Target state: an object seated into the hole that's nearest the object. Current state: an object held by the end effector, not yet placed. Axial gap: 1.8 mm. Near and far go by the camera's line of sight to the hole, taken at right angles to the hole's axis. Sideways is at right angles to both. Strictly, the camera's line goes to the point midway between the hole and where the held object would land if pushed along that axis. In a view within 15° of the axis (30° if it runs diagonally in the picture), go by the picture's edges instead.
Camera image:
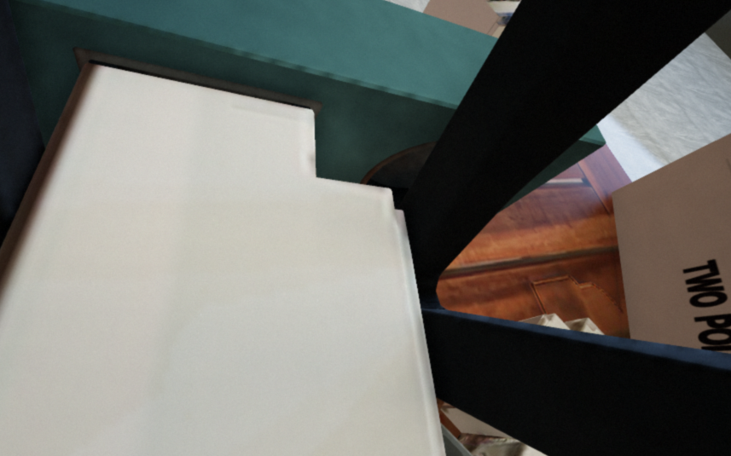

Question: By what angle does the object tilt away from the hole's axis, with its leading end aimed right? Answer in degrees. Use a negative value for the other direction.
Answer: 1
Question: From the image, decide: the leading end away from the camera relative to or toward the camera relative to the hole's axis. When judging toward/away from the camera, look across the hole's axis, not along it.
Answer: Toward
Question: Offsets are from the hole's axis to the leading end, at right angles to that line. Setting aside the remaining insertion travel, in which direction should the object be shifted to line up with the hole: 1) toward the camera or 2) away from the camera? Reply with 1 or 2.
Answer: 2
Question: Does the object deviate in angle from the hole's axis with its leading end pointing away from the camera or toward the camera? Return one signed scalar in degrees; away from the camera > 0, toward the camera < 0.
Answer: 1
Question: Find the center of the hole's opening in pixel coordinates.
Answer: (204, 150)
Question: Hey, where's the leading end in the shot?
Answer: (205, 150)
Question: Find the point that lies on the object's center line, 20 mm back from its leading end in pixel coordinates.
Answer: (189, 246)
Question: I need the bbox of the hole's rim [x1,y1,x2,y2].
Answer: [88, 58, 311, 203]
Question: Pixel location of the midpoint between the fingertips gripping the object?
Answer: (226, 313)
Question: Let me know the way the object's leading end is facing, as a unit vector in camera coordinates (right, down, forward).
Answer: [-0.05, -0.86, 0.50]
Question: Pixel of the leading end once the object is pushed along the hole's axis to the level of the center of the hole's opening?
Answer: (206, 143)
